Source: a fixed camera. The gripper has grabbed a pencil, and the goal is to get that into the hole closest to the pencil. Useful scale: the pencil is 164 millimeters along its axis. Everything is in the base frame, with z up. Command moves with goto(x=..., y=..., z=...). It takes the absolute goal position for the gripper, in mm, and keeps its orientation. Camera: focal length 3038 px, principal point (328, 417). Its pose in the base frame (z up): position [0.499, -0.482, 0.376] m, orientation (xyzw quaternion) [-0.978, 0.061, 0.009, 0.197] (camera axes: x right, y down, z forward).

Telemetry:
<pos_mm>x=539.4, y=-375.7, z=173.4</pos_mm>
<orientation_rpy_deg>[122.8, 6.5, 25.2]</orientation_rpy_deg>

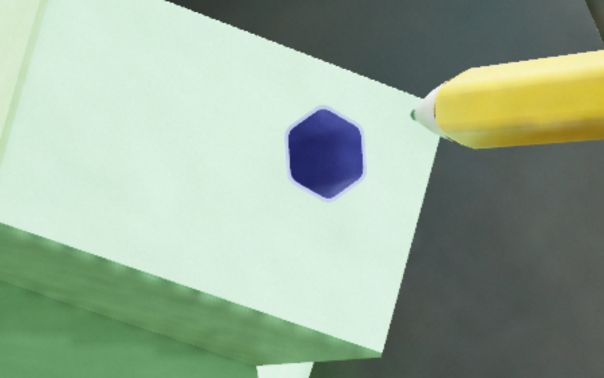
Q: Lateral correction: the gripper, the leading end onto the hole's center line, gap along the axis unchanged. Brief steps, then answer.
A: Now at x=539.4, y=-375.7, z=173.4
Move by x=5.1, y=-0.2, z=-2.6
x: 539.4 + 5.1 = 544.5
y: -375.7 - 0.2 = -375.9
z: 173.4 - 2.6 = 170.8
Answer: goto(x=544.5, y=-375.9, z=170.8)
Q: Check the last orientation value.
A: [122.8, 6.5, 25.2]
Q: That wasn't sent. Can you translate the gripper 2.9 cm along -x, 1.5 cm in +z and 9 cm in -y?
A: goto(x=510.4, y=-465.7, z=188.4)
